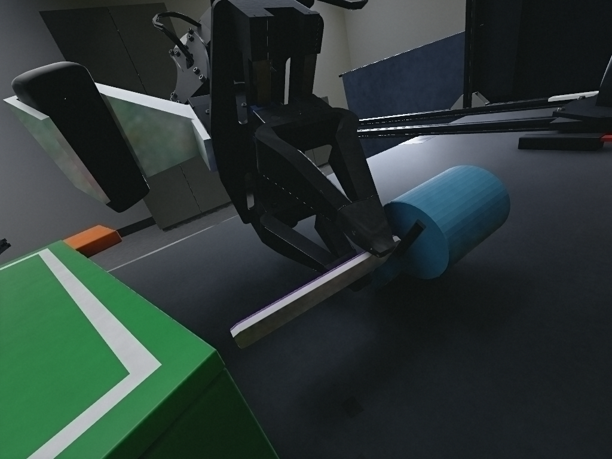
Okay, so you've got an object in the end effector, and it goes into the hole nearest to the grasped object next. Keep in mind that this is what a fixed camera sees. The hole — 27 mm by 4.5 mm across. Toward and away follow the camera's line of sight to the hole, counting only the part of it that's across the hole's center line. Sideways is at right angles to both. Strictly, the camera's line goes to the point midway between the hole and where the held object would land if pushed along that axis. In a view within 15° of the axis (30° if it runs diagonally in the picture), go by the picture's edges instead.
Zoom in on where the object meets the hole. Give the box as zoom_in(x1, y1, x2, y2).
zoom_in(200, 190, 450, 440)
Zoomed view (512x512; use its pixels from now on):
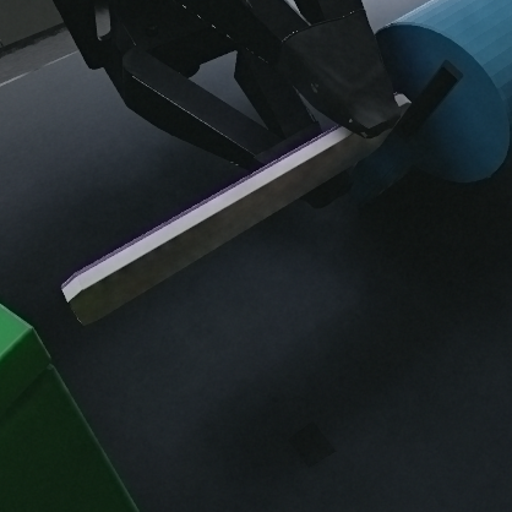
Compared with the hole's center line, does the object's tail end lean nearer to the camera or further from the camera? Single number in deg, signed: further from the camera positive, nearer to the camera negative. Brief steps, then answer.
If it were straight, the object would be seen about 53° from end-on
It's seen about 54° from end-on
Its tail end leans 54 - 53 = 1° further from the camera, so its leading end points nearer to the camera
Answer: 1
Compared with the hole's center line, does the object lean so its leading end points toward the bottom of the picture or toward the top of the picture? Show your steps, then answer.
Leading end at (390, 120)
50 mm back along its center line: (222, 219)
If it were straight, that would be at (229, 228)
The difference has a component of 11.0 px toward the top of the picture
At about 4.84 px/mm, that's 11.0 / 4.84 = 2.3 mm
Its tail end leans asin(2.3 / 50) = 3° that way, so its leading end points toward the bottom of the picture
Answer: Down
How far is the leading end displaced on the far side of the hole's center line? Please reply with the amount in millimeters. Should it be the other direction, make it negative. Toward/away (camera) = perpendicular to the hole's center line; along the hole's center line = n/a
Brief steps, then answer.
Leading end at (390, 120), hole at (424, 105)
Gap along the axis ≈ 7.0 mm
Pushed straight in, it lands at (409, 108)
Its miss has a component of 14.1 px further from the camera
Scale that way ≈ 2.68 px/mm
Offset = 14.1 / 2.68 = 5.3 mm
Answer: 5.3
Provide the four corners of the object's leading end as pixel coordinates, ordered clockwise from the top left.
(403, 89), (414, 100), (379, 148), (370, 138)
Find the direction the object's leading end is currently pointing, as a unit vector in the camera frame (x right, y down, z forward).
[0.84, -0.39, 0.37]
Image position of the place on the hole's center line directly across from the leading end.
(405, 118)
